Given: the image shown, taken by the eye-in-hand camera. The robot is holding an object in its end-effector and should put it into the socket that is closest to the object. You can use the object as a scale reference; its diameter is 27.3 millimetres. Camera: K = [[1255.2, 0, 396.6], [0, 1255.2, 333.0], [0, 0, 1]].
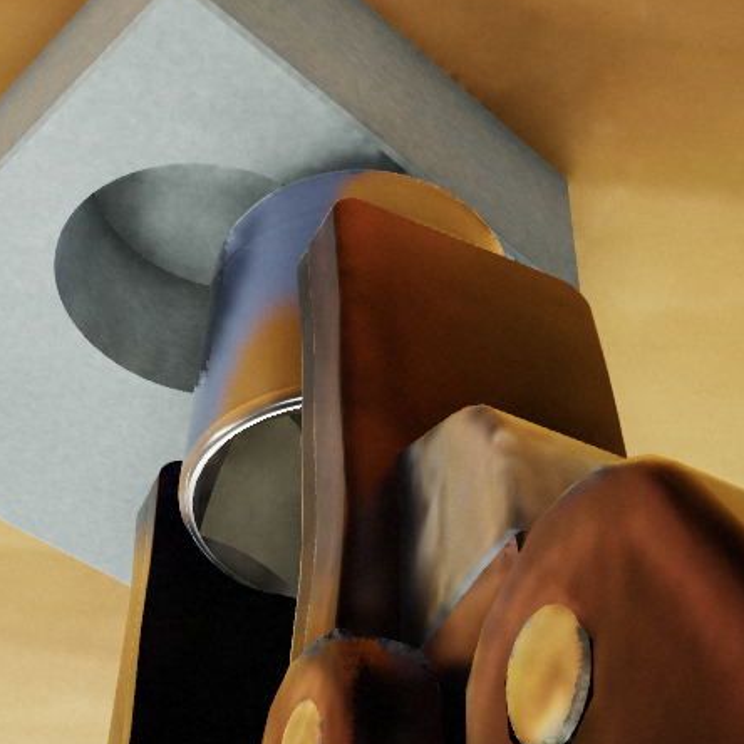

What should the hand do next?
Shift the object 13.8 mm left and 6.0 mm away from the camera. Then push it straight in.

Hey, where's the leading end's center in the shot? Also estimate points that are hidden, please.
x=362, y=278

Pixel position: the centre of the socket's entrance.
x=212, y=290

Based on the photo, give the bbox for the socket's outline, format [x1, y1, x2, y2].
[54, 163, 369, 396]

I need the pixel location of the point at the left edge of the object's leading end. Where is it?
x=218, y=261

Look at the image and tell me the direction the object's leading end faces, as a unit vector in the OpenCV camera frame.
[0.00, -0.68, 0.73]

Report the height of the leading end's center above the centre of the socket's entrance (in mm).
2.2
